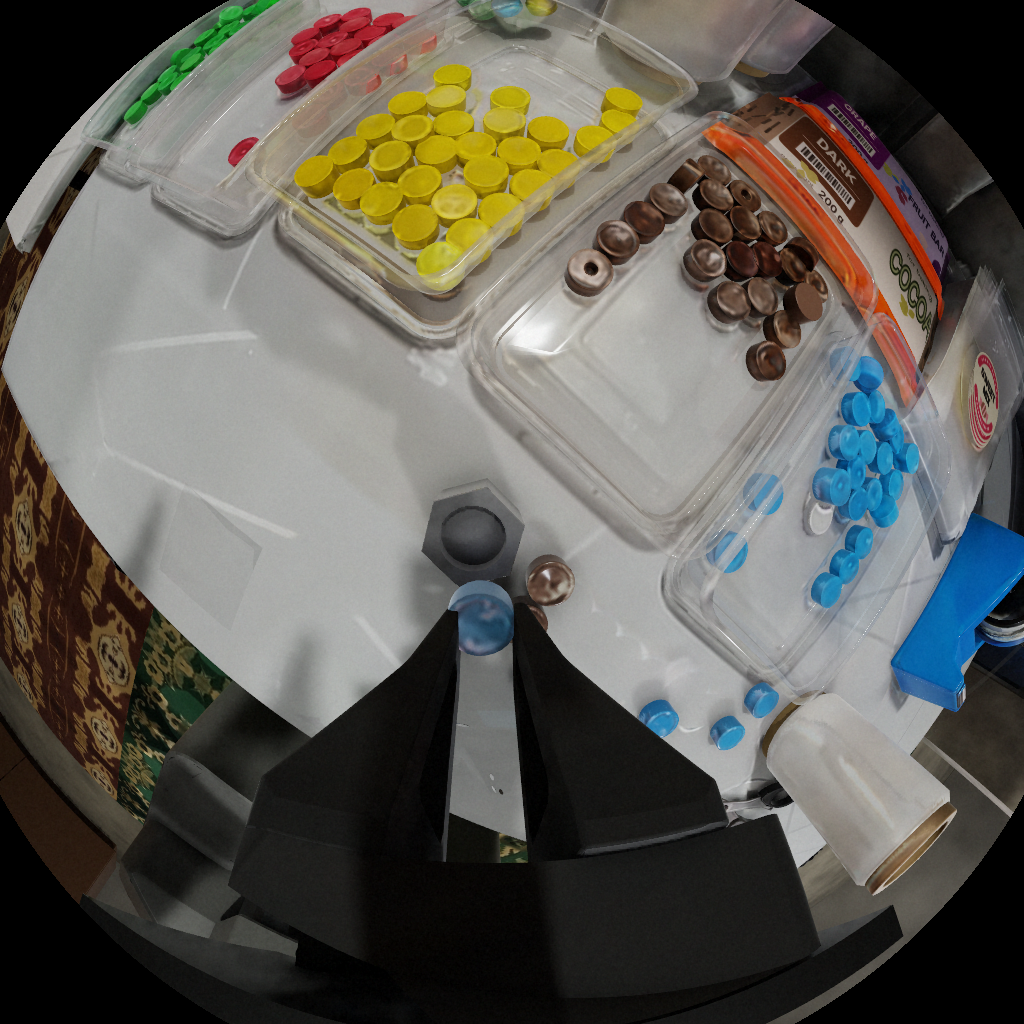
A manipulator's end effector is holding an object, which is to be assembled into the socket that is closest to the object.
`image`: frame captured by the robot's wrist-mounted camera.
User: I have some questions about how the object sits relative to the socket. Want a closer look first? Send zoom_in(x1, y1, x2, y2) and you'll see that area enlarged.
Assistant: zoom_in(380, 460, 600, 680)
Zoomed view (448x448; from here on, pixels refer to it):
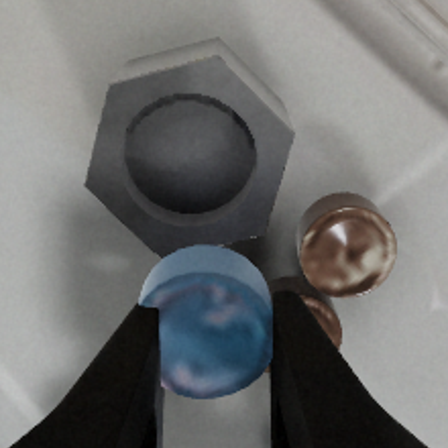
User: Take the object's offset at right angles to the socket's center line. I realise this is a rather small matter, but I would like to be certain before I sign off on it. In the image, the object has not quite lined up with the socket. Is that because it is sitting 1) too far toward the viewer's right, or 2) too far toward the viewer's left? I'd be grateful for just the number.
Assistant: 1
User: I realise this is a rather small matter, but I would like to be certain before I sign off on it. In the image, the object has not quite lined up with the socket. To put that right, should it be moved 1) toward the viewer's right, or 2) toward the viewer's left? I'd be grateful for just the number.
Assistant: 2
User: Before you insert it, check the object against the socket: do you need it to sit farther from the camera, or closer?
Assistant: Closer
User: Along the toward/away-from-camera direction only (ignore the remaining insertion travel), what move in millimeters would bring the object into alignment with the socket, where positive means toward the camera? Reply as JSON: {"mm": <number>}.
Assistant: {"mm": 15.6}
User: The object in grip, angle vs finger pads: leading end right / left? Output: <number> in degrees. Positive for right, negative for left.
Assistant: -0.3
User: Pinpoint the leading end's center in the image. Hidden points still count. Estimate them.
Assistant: (205, 303)
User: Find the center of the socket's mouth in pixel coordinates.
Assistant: (188, 161)
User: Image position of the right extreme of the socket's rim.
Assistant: (257, 168)
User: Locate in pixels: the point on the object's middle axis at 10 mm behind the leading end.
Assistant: (204, 333)
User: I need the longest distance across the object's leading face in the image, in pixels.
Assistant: 130 px
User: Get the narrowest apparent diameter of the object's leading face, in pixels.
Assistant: 117 px
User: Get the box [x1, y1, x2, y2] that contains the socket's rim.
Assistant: [119, 93, 257, 226]
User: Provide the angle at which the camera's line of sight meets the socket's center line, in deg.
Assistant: 14.8°
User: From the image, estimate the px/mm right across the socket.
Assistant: 6.0
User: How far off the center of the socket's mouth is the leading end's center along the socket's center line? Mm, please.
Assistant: Can't tell exactly from nearly end-on: roughly 12 to 26 mm. A look from the side would help.
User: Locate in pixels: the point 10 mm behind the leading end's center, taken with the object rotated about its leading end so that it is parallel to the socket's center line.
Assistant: (204, 333)
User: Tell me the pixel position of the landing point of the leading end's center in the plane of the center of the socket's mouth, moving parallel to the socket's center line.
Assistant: (208, 251)
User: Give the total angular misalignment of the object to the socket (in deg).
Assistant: 0.1°
